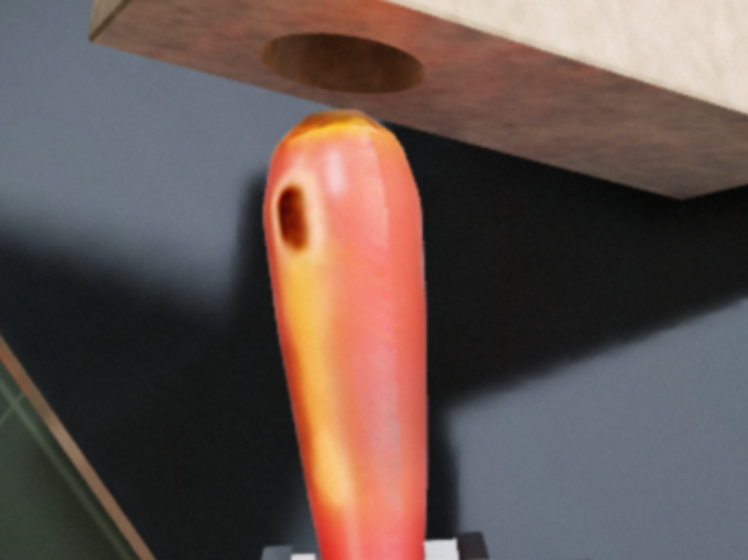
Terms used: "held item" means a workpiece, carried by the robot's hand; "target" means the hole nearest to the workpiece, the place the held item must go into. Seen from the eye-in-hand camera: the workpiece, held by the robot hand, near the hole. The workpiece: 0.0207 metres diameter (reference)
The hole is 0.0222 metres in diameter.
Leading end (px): (333, 115)
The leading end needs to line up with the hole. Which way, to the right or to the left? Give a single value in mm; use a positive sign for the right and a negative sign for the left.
+0.5
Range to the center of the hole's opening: 17.0 cm
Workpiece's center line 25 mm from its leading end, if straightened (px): (310, 301)
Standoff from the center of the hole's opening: 6.7 mm
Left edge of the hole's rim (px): (258, 54)
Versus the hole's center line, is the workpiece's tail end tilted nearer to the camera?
No
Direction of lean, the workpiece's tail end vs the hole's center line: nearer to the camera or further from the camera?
Further
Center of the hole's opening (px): (342, 65)
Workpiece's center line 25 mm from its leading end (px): (350, 303)
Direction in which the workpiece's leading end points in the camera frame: [-0.09, -1.00, 0.03]
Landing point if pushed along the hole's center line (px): (339, 66)
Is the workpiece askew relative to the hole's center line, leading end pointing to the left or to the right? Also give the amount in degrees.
12 degrees left
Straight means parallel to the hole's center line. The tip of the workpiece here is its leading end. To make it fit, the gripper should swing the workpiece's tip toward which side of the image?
Right
